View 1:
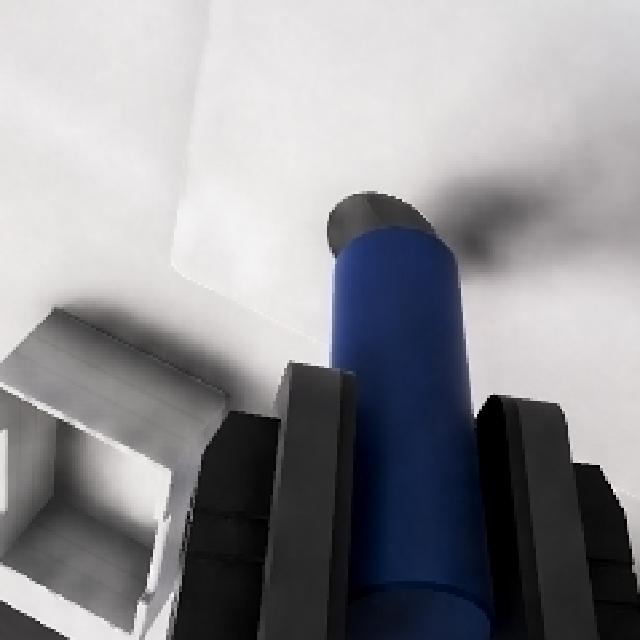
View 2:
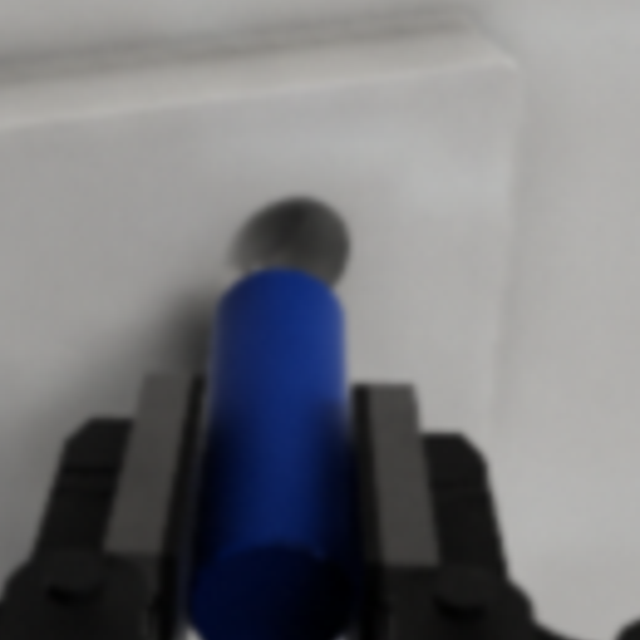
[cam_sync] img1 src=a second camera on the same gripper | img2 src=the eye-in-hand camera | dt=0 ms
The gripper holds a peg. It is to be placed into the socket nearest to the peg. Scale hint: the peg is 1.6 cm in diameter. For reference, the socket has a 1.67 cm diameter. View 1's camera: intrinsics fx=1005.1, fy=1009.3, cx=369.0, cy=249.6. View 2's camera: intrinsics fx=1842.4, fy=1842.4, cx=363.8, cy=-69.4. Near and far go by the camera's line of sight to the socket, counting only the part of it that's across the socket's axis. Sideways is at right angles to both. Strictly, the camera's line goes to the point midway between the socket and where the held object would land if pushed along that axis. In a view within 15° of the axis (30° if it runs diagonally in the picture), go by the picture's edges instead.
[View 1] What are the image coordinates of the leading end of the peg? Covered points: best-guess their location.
(395, 272)
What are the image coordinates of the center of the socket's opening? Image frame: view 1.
(383, 245)
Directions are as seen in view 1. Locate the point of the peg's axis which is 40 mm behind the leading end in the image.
(405, 546)
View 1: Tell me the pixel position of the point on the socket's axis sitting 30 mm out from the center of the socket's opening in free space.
(288, 390)
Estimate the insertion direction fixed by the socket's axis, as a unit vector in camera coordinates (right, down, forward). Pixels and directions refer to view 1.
[0.37, -0.55, 0.74]
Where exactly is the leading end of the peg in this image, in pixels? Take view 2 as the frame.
(279, 323)
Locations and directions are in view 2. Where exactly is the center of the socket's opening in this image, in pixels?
(287, 260)
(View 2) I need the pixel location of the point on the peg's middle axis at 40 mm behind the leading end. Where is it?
(272, 545)
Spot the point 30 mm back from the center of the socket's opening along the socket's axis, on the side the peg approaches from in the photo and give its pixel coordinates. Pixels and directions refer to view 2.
(386, 389)
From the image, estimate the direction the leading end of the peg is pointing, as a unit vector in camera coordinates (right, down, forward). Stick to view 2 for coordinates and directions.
[-0.03, -0.36, 0.93]
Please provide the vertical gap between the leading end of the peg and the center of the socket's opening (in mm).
8 mm
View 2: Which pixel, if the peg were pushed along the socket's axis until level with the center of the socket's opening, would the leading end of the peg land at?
(256, 291)
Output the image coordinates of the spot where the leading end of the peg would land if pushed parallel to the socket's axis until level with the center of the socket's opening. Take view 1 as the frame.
(416, 238)
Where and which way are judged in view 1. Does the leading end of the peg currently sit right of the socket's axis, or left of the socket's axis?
right
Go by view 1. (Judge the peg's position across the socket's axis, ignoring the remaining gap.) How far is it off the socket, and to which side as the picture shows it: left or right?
3 mm to the right
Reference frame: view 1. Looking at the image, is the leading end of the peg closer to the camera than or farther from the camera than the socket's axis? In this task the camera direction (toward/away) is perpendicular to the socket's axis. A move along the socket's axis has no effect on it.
closer
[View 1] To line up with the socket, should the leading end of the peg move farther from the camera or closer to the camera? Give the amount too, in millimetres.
farther, 4 mm
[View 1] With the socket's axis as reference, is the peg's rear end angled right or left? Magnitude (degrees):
right, 22°
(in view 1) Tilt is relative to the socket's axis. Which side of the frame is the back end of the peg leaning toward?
Right
